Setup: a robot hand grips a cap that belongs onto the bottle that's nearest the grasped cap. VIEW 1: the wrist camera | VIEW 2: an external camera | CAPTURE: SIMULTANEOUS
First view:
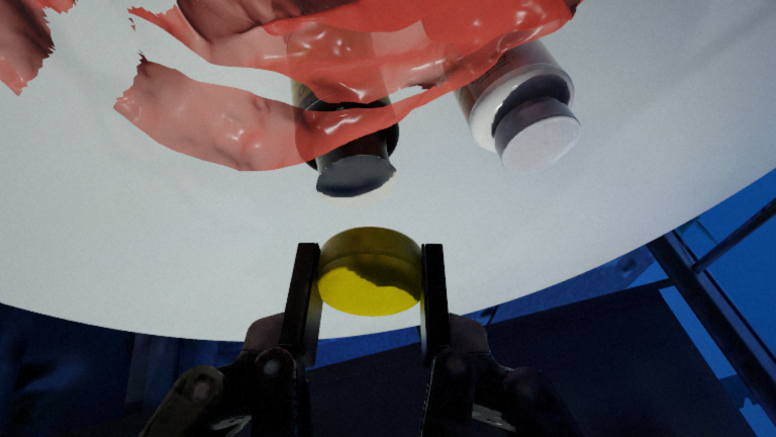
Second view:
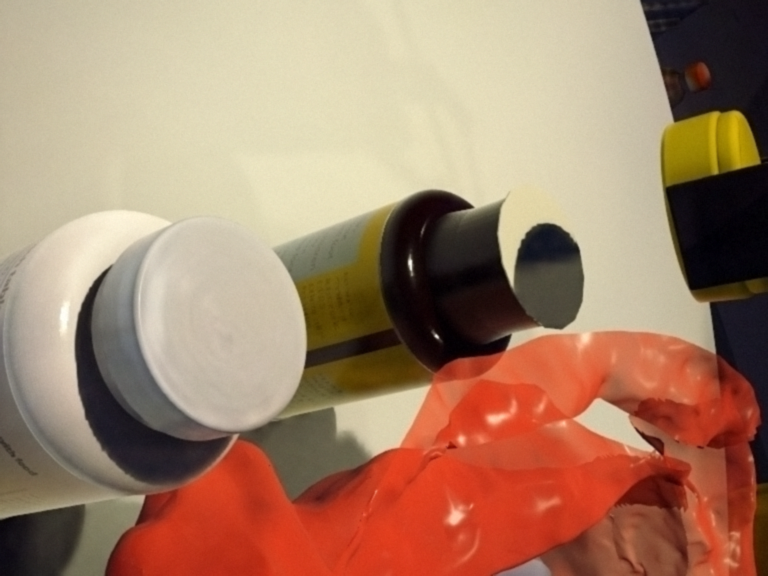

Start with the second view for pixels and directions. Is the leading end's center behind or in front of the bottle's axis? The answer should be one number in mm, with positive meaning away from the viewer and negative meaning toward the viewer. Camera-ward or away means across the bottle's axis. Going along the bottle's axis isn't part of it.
0.3

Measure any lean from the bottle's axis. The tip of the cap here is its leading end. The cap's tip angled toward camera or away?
toward

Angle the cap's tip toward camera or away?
away
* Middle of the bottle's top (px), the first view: (357, 184)
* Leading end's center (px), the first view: (371, 258)
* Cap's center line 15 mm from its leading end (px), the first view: (370, 293)
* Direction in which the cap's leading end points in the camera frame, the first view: [0.01, -0.77, 0.64]
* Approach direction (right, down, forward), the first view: [-0.20, -0.81, 0.55]
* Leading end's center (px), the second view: (685, 213)
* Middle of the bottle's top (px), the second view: (543, 256)
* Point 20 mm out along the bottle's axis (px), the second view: (616, 234)
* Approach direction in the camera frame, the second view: [-0.74, 0.22, 0.63]
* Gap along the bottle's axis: 37.1 mm
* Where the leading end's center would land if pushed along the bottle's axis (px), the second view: (543, 254)
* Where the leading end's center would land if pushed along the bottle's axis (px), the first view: (356, 184)
